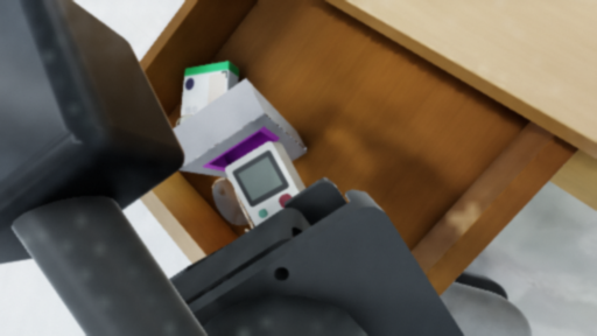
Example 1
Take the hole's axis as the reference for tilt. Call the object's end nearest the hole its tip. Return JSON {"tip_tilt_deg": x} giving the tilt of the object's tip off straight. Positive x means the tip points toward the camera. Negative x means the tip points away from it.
{"tip_tilt_deg": 11.4}
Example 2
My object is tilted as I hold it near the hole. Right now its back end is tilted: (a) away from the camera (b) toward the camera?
a
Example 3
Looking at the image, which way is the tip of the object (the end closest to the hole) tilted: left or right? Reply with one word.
left
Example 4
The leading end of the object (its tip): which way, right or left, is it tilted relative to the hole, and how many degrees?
Left, 2.2°
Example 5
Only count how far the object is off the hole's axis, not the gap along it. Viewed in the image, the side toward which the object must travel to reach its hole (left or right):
Left
